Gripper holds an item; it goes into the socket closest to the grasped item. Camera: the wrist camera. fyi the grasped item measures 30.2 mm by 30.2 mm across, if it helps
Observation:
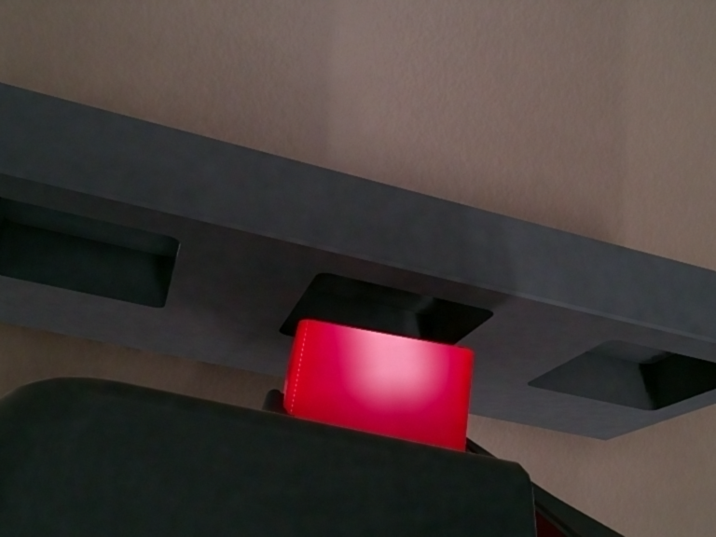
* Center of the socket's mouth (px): (379, 323)
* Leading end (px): (374, 357)
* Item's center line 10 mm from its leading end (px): (366, 410)
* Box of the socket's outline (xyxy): [276, 270, 498, 364]
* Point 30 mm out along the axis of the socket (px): (363, 484)
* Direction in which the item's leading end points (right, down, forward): [0.14, -0.91, 0.39]
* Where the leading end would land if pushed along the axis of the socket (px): (377, 323)
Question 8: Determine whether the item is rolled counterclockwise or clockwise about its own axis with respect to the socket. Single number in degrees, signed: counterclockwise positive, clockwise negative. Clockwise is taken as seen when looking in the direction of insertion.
+9
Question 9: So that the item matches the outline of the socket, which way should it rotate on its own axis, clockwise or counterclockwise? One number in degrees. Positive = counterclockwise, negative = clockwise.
-9
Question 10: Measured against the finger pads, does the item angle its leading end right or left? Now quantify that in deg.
0°
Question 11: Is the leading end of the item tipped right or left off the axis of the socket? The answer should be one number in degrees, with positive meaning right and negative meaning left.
+2
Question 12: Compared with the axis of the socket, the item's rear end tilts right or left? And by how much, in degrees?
2° left
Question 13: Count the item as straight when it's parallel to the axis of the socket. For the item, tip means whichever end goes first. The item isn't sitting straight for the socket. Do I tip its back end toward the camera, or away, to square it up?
Toward
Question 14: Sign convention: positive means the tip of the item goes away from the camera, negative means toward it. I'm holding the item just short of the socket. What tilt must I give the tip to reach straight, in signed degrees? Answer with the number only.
3
